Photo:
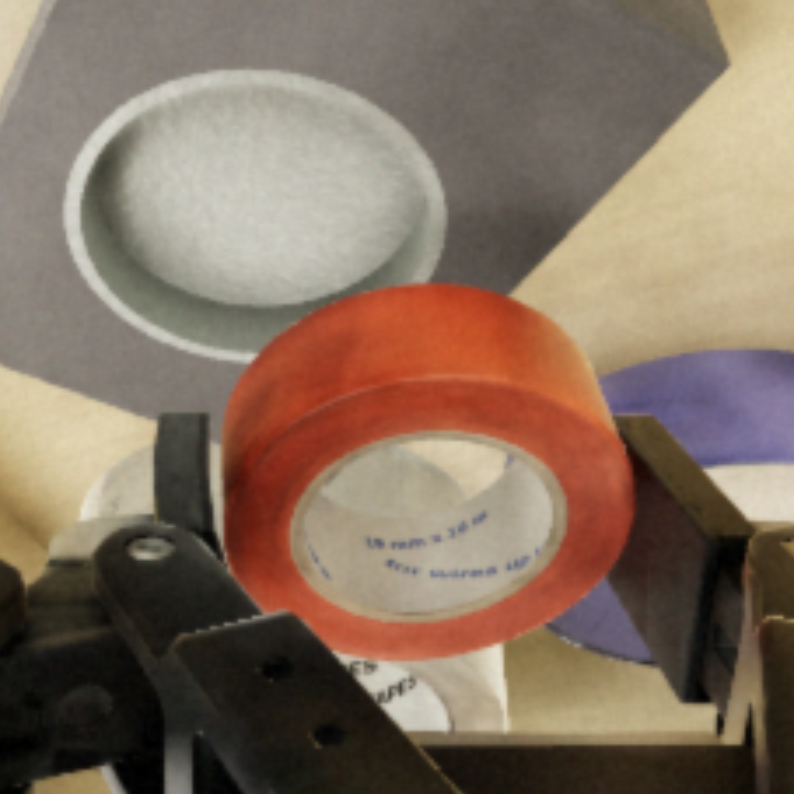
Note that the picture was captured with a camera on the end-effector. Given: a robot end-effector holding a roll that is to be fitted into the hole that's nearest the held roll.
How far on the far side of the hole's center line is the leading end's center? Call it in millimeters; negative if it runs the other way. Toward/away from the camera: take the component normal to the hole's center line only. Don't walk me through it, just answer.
10

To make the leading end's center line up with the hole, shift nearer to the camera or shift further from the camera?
nearer

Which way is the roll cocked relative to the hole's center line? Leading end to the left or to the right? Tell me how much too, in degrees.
5° left

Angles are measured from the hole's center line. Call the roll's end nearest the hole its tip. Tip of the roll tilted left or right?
Left

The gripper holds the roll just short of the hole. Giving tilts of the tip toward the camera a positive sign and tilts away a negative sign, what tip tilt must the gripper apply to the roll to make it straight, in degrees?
+8°

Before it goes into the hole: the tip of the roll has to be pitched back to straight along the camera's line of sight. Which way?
Toward the lens

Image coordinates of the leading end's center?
(408, 436)

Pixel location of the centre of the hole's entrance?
(253, 232)

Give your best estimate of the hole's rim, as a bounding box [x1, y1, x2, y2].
[80, 84, 430, 352]

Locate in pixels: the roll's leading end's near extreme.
(416, 280)

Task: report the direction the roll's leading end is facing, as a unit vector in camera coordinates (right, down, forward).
[-0.01, -0.63, 0.78]

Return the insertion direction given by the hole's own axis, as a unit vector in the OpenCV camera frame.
[0.06, -0.73, 0.68]

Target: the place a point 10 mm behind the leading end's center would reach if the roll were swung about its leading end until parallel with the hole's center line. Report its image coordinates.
(411, 492)

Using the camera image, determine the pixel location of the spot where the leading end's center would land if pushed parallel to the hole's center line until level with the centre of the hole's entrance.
(401, 280)
